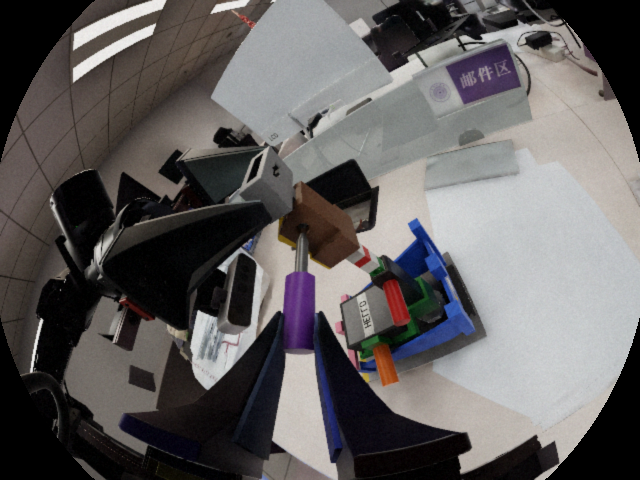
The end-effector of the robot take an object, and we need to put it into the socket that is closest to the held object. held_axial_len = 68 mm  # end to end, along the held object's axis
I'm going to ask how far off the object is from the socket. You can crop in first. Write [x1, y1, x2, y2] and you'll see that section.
[270, 190, 370, 290]
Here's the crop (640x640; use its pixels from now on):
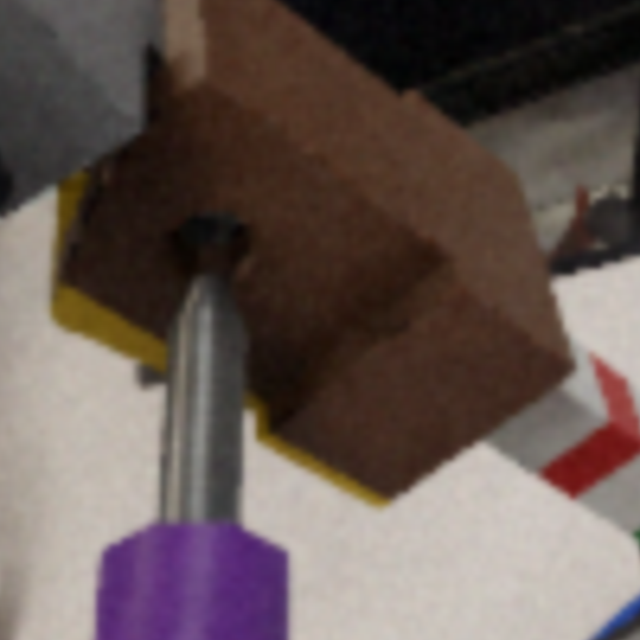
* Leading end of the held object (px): (209, 284)
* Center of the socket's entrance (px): (211, 248)
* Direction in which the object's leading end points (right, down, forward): [-0.01, -0.78, 0.63]
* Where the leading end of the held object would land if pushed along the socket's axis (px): (209, 276)
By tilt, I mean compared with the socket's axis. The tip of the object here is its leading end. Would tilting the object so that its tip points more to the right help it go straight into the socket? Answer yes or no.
no
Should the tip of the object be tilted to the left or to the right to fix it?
The tip should be tilted to the left.
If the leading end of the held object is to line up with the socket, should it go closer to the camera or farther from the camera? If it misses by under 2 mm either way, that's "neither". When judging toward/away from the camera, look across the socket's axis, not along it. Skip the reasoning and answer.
Closer
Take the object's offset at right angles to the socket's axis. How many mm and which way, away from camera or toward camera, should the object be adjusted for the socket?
3 mm toward the camera.
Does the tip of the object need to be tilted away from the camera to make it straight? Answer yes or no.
yes
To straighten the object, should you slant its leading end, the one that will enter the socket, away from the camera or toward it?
away
